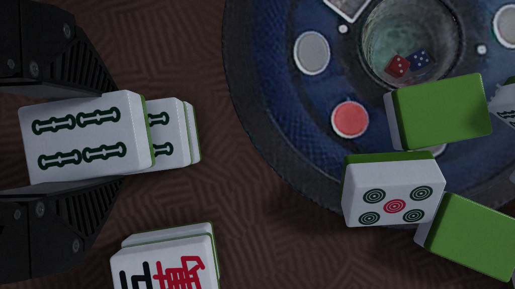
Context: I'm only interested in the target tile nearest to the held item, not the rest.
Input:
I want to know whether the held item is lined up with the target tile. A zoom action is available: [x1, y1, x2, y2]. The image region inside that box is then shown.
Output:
[0, 10, 260, 270]
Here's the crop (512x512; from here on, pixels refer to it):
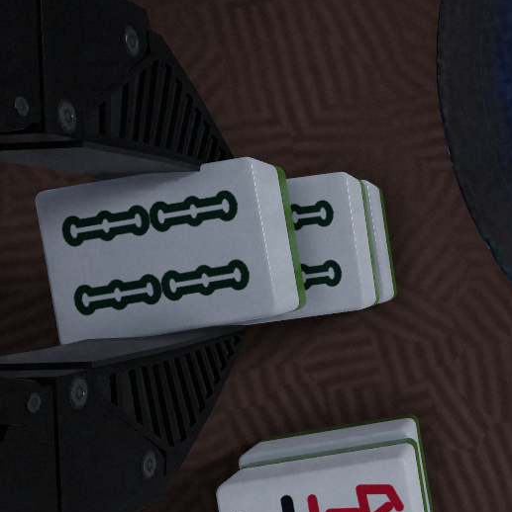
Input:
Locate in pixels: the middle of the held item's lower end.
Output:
(199, 253)
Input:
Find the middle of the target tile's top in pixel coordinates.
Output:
(260, 252)
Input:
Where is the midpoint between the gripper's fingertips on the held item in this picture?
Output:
(187, 254)
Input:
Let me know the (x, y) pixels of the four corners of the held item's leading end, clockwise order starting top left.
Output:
(89, 198), (285, 165), (309, 307), (113, 340)
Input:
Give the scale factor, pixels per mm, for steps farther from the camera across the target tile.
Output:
4.0
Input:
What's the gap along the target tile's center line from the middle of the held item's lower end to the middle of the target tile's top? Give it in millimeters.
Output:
3.4 mm
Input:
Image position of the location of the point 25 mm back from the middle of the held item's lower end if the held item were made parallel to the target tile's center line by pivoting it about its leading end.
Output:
(157, 252)
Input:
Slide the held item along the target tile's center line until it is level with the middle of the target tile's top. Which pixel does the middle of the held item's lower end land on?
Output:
(204, 253)
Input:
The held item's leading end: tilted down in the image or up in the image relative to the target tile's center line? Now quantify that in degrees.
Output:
Up, 1°
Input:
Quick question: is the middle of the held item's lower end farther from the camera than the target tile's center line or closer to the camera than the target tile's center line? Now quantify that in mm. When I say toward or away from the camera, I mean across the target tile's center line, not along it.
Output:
Farther, 14.3 mm
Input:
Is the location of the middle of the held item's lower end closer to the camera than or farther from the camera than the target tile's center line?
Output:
Farther
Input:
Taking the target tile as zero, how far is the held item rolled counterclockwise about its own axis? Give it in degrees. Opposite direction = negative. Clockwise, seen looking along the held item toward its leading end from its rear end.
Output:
2
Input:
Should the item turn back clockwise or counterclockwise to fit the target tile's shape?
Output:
clockwise
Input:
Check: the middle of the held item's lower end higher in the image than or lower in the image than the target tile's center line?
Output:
Lower
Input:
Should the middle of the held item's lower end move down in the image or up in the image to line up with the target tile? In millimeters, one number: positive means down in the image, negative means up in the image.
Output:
-0.6
